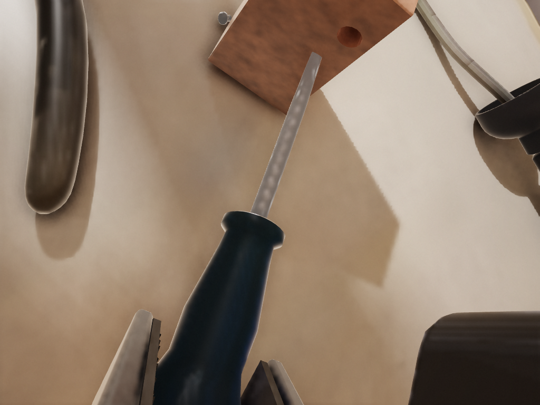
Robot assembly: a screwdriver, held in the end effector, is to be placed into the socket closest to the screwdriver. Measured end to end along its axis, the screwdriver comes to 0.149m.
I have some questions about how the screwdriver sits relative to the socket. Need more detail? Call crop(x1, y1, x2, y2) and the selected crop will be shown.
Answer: crop(250, 10, 390, 150)
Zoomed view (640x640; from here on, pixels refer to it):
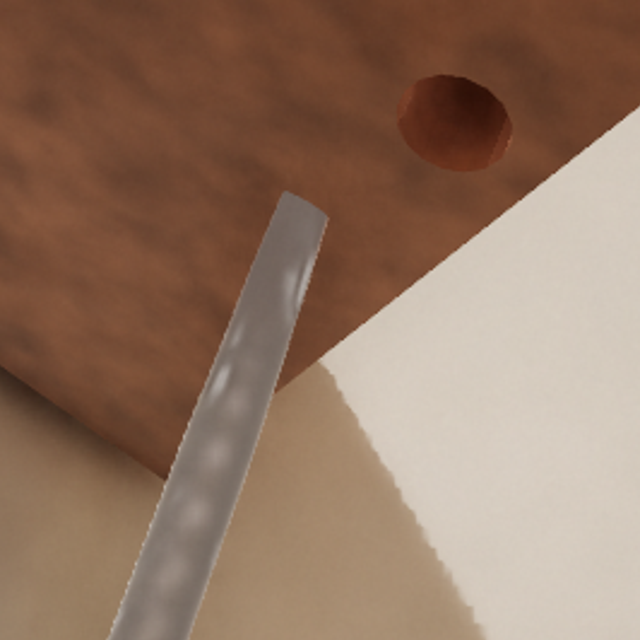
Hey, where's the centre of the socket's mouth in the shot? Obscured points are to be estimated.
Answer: (453, 124)
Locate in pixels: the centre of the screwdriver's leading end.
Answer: (305, 204)
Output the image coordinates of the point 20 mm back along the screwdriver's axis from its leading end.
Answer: (230, 411)
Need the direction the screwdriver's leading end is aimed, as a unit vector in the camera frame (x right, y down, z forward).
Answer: [0.31, -0.87, 0.39]
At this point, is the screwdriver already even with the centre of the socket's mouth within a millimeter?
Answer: No
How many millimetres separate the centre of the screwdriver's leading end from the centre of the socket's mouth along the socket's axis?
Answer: 9 mm
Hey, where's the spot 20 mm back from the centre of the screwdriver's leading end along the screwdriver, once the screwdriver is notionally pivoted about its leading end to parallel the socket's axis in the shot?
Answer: (216, 404)
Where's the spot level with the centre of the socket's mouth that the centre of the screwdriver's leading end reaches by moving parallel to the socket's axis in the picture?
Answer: (343, 120)
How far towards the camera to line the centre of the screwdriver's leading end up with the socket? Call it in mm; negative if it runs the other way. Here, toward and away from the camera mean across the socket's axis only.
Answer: 4
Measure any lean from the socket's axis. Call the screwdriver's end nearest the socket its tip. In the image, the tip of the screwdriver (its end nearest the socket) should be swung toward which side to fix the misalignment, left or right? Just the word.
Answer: right
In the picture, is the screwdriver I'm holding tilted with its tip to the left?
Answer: Yes
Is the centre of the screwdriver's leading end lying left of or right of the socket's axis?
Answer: Left
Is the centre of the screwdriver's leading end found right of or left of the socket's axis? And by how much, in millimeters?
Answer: 8 mm left
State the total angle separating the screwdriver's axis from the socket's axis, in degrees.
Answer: 3
